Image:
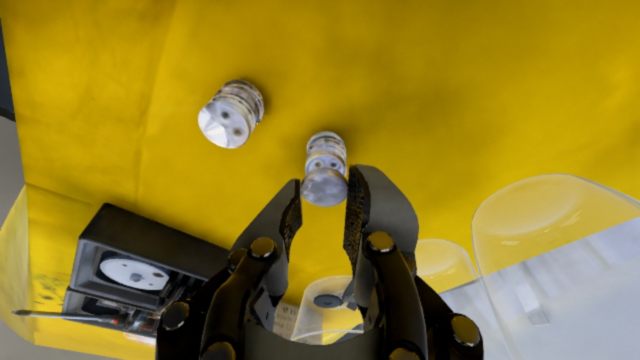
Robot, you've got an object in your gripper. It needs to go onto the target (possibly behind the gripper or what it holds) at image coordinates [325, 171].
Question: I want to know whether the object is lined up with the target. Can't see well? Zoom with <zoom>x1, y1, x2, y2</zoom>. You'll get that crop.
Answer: <zoom>260, 110, 370, 220</zoom>
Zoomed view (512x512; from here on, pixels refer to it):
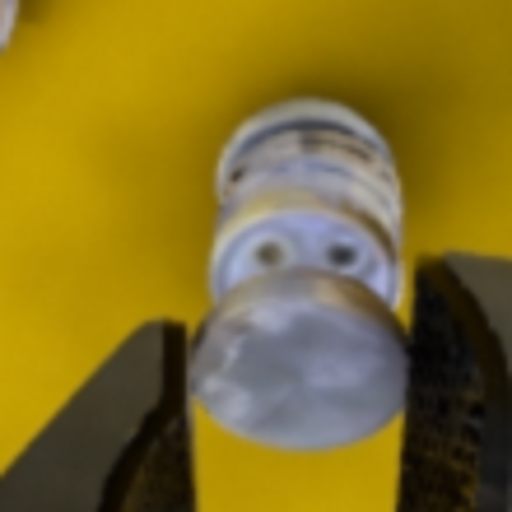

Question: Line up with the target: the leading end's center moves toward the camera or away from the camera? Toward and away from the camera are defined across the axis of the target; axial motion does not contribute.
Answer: away

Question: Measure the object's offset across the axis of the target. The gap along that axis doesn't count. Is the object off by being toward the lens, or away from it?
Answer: Toward the lens, 5.8 mm.
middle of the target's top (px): (305, 287)
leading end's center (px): (303, 340)
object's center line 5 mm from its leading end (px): (301, 371)
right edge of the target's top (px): (404, 289)
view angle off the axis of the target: 40°
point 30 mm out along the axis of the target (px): (301, 458)
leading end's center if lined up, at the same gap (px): (303, 376)
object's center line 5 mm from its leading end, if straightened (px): (302, 370)
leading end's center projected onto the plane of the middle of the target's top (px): (305, 252)
